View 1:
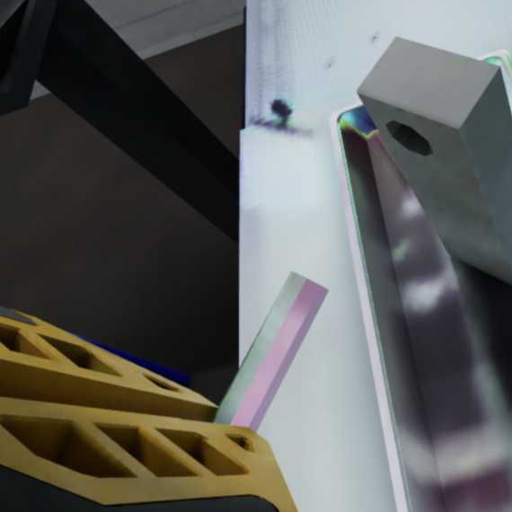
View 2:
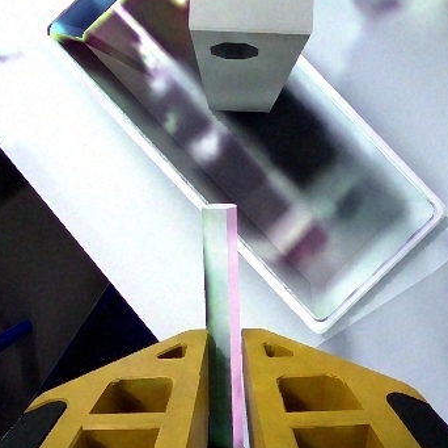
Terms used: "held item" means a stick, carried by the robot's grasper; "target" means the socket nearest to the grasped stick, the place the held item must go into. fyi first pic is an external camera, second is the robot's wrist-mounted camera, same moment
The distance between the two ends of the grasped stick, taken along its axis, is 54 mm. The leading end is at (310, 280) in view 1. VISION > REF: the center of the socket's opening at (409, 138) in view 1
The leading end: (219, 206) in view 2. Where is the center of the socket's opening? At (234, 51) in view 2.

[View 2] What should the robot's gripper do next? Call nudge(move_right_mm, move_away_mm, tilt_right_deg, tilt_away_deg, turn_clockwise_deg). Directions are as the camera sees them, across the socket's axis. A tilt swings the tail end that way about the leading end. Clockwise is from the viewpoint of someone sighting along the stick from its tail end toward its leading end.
nudge(1.9, -2.3, -4, -6, 0)
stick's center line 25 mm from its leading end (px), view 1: (242, 408)
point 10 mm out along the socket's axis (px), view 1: (381, 179)
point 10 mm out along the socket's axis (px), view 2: (232, 98)
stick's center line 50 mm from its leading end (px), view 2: (226, 427)
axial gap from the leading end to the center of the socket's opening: 3.29 cm
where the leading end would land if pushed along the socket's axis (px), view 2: (225, 54)
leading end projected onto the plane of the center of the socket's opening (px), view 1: (404, 142)

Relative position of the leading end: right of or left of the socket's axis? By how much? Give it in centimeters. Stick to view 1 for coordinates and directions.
left, 0.04 cm

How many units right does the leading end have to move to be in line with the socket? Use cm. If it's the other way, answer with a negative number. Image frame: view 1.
0.04
